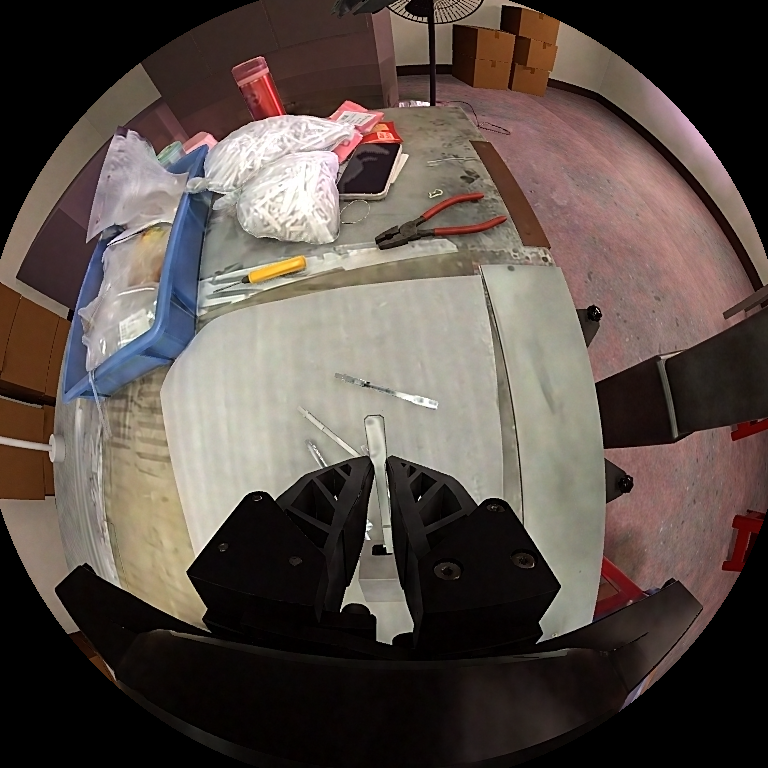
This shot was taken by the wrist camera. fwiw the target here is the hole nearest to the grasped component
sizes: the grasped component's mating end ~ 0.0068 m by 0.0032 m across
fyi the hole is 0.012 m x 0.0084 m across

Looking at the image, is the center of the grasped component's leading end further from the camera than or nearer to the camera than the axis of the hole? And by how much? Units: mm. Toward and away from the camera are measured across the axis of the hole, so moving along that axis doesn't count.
6 mm nearer

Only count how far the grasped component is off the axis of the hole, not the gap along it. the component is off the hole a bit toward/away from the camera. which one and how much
toward, 6 mm
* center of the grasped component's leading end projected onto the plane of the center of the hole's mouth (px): [390, 555]
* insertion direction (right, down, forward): [0.09, 0.93, 0.36]

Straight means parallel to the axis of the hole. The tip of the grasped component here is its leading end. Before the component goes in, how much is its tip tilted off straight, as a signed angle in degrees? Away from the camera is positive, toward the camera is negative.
+6°

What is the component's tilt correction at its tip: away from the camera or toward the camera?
The tip needs 6° toward the camera.

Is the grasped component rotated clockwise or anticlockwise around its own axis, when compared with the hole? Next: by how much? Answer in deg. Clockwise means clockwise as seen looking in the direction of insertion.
Unclear from this view: probably between 5° clockwise and 25° anticlockwise. I'd look again from closer, or from another side.
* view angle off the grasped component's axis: 28°
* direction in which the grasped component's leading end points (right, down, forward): [0.07, 0.89, 0.46]
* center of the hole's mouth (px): [382, 549]
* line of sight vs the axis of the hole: 35°

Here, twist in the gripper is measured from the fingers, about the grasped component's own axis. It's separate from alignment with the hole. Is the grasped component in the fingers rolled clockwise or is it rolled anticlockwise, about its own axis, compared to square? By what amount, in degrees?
Can't tell exactly from this view: probably between 13° clockwise and 16° anticlockwise. A closer look or another angle would help.
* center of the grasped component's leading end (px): [389, 551]
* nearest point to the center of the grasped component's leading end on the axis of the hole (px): [381, 545]
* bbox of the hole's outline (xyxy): [372, 544, 391, 555]
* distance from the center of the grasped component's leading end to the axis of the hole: 8 mm
